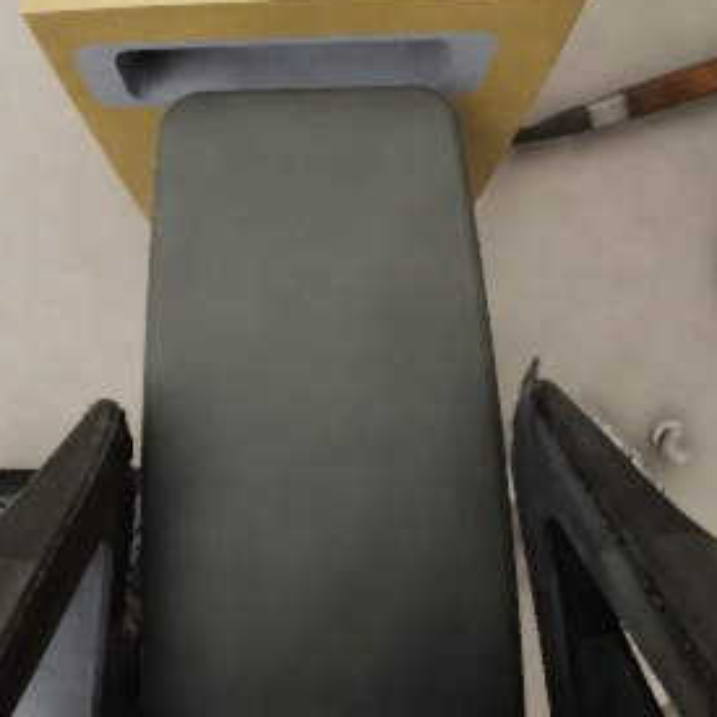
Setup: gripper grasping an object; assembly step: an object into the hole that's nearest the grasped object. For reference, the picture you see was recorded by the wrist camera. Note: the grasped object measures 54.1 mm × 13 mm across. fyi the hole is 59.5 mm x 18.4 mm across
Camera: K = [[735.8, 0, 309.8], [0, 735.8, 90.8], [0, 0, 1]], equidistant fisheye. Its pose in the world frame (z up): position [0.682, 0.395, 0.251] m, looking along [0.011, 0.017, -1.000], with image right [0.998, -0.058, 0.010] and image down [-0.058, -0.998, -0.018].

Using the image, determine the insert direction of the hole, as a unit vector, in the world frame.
[0.02, 0.88, -0.47]
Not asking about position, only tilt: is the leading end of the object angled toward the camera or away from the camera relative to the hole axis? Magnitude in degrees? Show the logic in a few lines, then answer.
If it were straight, the object would be seen about 62° from end-on
It's seen about 57° from end-on
Its tail end leans 62 - 57 = 5° toward the camera, so its leading end points away from the camera
Answer: Away, 5°
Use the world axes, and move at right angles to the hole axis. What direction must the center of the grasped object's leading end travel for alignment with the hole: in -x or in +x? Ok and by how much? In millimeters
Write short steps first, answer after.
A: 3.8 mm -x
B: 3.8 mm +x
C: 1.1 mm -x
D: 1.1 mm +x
Move right ≈ -4.0 mm, along [1.00, -0.03, -0.01]
Move away from the camera ≈ -7.6 mm, along [-0.02, -0.47, -0.88]
x: -4.0 × 1.0 + -7.6 × -0.02 = -3.8 mm
Answer: A
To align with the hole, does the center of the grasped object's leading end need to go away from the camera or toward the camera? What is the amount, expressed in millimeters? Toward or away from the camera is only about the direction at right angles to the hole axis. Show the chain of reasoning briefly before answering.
Leading end at (307, 100), hole at (285, 71)
Gap along the axis ≈ 1.9 mm
Pushed straight in, it lands at (307, 91)
Its miss has a component of 20.5 px away from the camera
Scale that way ≈ 2.7 px/mm
Offset = 20.5 / 2.7 = 7.6 mm
Answer: Toward, 7.6 mm
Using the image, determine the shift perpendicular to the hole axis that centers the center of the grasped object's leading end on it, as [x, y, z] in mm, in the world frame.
[-3.8, 3.6, 6.7]
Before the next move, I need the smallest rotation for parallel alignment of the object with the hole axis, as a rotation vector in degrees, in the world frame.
[5, 0, 0]
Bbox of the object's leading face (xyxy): [181, 79, 434, 120]
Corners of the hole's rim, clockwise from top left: (109, 51), (458, 39), (442, 91), (132, 101)
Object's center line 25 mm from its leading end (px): (313, 225)
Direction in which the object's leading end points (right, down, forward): [-0.04, -0.83, 0.55]
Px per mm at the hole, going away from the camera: 2.8
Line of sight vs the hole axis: 60°
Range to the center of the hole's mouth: 13.1 cm
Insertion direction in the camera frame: [-0.04, -0.88, 0.48]
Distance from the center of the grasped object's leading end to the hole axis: 8.6 mm
